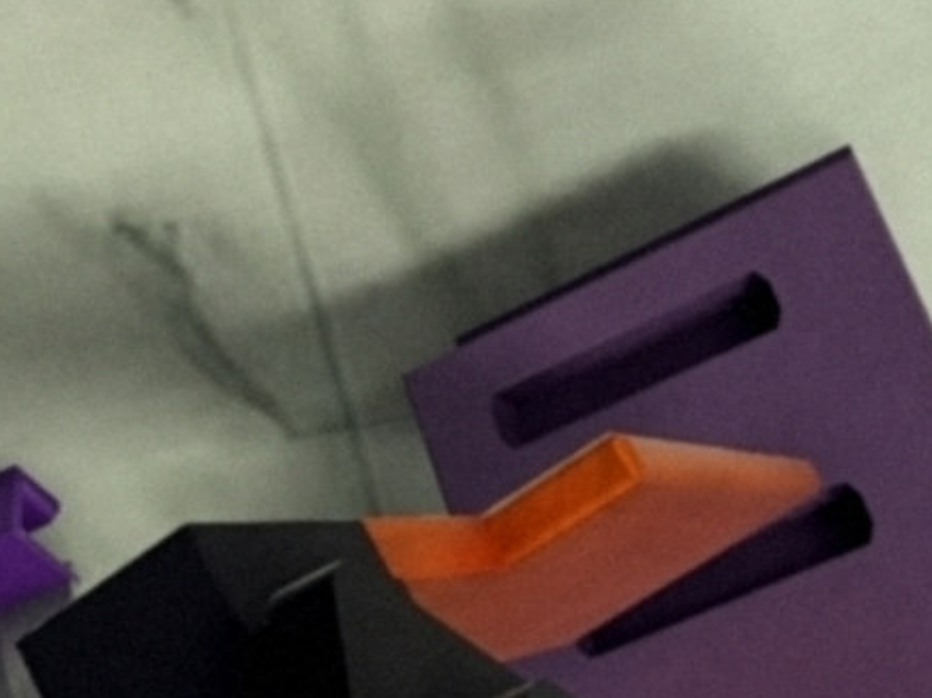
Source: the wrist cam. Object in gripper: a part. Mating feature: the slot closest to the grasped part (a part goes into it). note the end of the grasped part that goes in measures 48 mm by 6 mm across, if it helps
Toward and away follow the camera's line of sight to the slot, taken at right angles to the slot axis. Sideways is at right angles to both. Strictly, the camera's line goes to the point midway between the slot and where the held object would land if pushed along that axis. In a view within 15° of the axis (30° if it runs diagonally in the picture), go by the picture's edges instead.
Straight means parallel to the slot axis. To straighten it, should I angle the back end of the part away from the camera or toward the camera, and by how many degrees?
Away from the camera, 5 degrees
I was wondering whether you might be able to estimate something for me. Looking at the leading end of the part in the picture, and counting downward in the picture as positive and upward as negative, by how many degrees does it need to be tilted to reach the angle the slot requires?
+8°
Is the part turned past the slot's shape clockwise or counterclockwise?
counterclockwise
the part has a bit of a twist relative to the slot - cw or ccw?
ccw
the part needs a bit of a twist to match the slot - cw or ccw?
cw
